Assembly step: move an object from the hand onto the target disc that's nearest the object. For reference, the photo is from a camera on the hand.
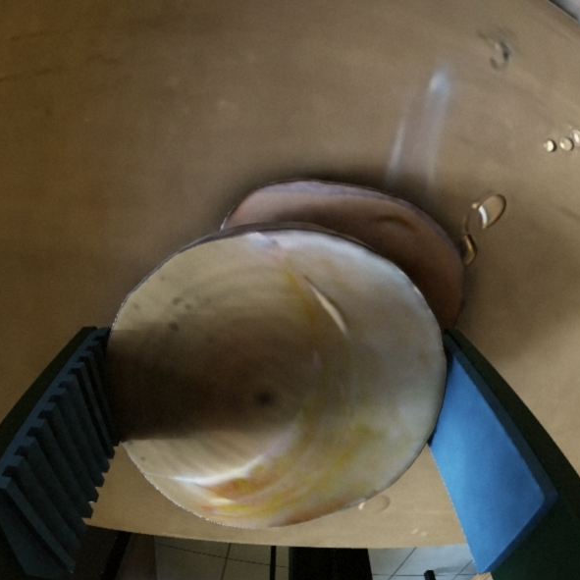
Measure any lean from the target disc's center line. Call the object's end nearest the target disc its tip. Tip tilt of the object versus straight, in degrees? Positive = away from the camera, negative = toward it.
+4°
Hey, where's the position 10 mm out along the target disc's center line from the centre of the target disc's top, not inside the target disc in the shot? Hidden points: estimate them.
[350, 298]
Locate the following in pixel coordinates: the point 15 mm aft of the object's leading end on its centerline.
[272, 400]
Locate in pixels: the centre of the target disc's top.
[344, 287]
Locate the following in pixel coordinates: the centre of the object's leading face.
[275, 370]
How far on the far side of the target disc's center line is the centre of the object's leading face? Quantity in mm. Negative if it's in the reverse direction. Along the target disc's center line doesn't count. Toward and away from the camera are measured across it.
13.8
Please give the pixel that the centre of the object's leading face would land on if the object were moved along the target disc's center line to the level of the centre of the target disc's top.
[277, 346]
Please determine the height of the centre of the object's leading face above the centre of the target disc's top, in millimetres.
14.7 mm
